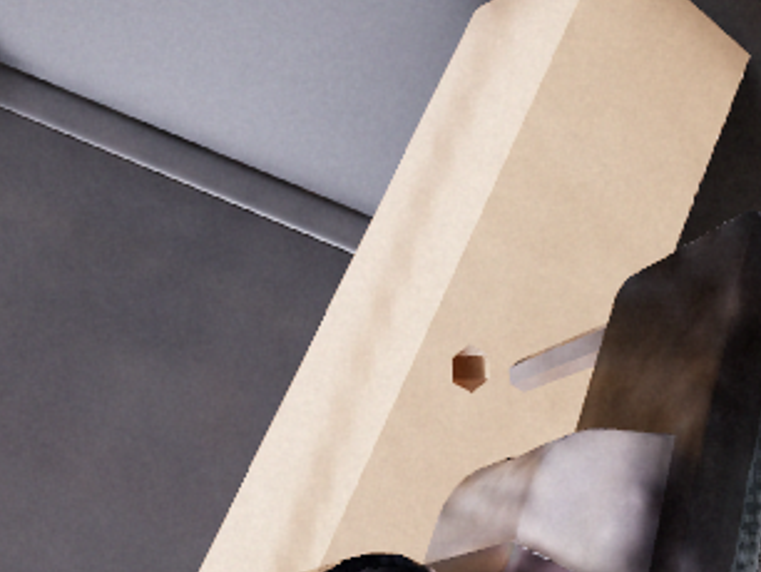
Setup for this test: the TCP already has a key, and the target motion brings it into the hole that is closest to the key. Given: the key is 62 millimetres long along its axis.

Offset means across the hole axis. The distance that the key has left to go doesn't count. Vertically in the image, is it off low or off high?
Low

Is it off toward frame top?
No

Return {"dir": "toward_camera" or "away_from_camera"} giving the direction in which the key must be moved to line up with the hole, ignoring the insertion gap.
{"dir": "away_from_camera"}

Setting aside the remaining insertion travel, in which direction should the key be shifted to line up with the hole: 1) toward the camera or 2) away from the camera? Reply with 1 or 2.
2

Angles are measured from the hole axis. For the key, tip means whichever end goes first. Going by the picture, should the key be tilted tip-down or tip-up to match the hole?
tip-up
